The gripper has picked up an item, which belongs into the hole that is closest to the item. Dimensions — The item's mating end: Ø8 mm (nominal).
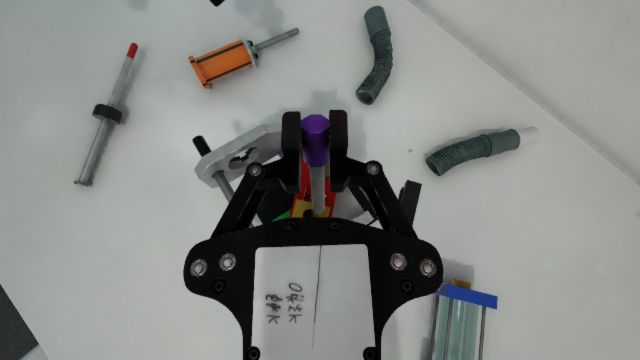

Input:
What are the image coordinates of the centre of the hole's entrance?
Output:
[310, 215]
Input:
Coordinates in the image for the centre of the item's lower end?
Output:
[318, 211]
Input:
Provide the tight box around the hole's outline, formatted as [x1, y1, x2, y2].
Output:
[303, 209, 316, 222]
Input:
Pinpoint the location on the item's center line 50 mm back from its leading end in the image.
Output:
[316, 160]
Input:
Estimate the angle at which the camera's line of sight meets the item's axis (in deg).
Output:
32 degrees
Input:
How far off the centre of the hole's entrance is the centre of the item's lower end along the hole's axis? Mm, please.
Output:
Can't tell exactly from nearly end-on: about 0 to 12 mm. A side view would help.
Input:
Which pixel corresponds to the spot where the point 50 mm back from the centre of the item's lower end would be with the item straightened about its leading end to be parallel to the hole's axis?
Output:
[321, 193]
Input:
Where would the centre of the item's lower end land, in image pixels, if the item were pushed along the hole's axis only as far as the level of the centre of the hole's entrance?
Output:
[318, 212]
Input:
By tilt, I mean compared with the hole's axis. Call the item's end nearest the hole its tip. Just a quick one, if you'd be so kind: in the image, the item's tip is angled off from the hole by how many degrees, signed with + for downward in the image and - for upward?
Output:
+22°
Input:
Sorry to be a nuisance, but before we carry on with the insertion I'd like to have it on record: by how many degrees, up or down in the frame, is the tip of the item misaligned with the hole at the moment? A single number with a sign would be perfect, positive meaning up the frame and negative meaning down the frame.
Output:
-22°
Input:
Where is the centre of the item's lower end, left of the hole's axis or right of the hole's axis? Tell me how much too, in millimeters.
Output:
right, 5.6 mm
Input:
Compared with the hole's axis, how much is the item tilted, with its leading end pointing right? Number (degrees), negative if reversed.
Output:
3
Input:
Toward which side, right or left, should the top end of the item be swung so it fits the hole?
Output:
right
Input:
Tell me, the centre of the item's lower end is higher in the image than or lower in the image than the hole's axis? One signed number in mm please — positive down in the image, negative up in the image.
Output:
-2.5
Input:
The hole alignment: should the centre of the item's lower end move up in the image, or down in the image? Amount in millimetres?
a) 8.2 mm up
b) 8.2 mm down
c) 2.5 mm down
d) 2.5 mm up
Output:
c
